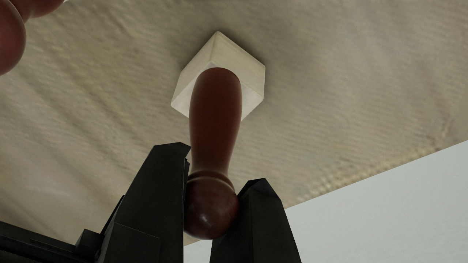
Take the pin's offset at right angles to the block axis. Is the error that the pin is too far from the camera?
No

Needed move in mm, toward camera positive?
-14 mm
